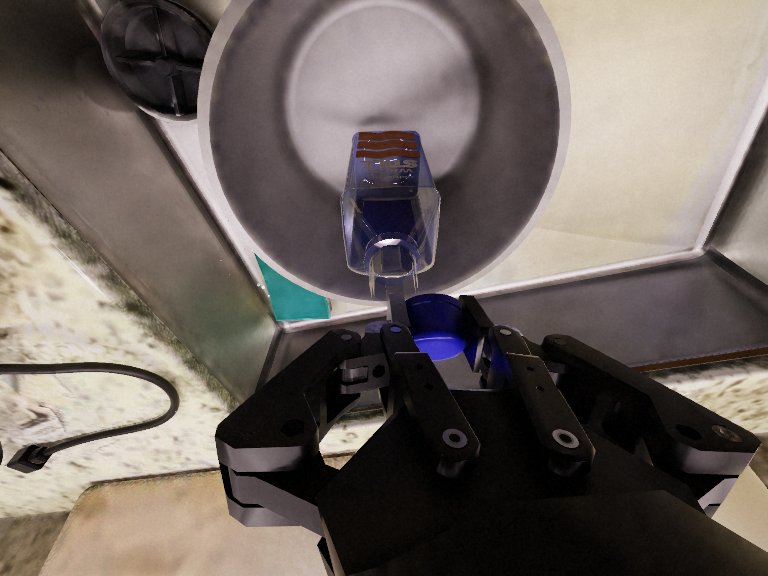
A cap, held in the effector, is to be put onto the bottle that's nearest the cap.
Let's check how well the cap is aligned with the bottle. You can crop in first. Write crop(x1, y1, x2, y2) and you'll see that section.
crop(330, 210, 510, 390)
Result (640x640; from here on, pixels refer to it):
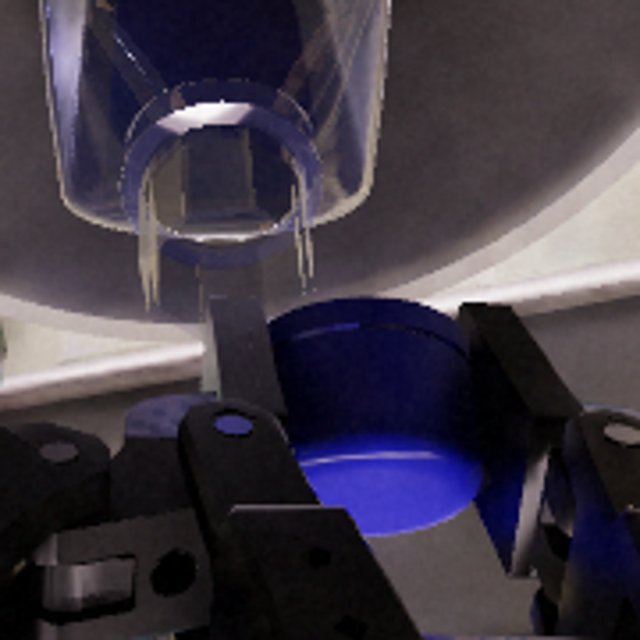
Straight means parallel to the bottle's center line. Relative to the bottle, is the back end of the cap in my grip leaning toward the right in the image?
No
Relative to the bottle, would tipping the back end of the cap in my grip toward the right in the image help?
Yes
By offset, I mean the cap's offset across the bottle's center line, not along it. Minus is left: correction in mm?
-16.9 mm
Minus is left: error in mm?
16.9 mm
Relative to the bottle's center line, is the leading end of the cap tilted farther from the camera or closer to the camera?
Closer
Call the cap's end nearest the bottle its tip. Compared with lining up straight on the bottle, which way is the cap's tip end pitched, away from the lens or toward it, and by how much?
Toward the lens, 17°
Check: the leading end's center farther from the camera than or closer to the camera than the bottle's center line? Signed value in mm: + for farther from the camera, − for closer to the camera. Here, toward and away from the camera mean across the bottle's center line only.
11.0
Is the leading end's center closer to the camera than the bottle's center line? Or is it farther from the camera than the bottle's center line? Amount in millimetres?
Farther, 11.0 mm
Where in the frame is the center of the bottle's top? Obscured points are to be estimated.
x=227, y=276
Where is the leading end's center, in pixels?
x=356, y=354
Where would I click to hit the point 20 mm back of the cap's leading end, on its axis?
x=366, y=485
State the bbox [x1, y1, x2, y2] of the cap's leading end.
[245, 296, 467, 404]
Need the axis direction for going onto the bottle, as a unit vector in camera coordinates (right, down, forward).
[-0.02, -0.64, 0.77]
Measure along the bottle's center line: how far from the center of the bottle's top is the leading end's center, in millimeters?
7.8 mm
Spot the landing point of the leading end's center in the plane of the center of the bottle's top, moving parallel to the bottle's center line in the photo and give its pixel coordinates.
x=349, y=318
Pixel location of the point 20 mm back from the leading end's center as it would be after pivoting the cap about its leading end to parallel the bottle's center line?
x=374, y=460
